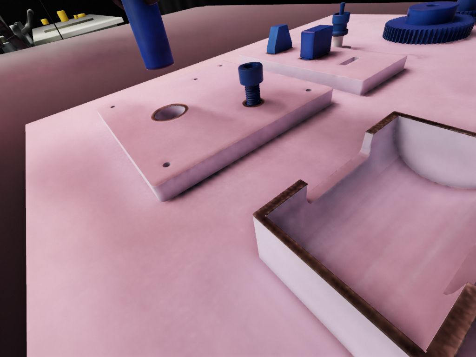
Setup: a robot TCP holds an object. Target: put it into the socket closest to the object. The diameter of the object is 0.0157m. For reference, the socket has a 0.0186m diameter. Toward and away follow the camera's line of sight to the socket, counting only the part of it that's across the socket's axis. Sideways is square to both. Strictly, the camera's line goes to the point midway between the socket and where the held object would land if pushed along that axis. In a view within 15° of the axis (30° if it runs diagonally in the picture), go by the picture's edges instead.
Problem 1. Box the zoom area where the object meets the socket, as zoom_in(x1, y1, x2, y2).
zoom_in(70, 0, 280, 210)
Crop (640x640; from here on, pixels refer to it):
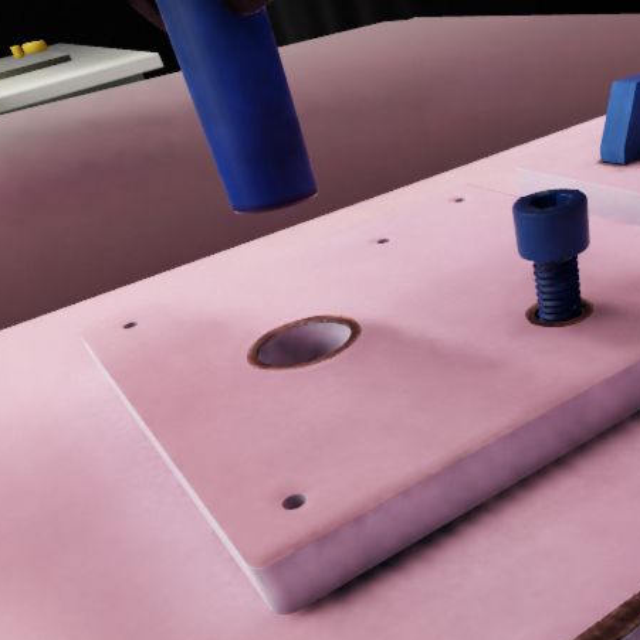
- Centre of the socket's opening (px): [304, 341]
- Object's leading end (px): [277, 202]
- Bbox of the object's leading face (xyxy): [233, 191, 319, 215]
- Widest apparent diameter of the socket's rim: 97 px
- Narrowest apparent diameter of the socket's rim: 39 px
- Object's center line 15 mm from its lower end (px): [245, 105]
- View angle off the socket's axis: 68°
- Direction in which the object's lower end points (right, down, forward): [0.15, 0.78, 0.61]
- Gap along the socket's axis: 22.8 mm
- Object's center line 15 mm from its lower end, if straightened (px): [244, 106]
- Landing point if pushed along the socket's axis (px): [318, 322]
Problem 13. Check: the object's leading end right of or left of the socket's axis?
Right
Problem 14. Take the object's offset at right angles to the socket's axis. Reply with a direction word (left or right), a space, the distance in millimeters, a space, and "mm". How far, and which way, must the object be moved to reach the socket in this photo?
left 3.8 mm
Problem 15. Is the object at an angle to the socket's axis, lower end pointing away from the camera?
No
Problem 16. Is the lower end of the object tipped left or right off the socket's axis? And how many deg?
1° left
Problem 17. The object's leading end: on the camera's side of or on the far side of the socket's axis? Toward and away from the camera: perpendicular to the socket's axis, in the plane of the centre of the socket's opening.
Far side
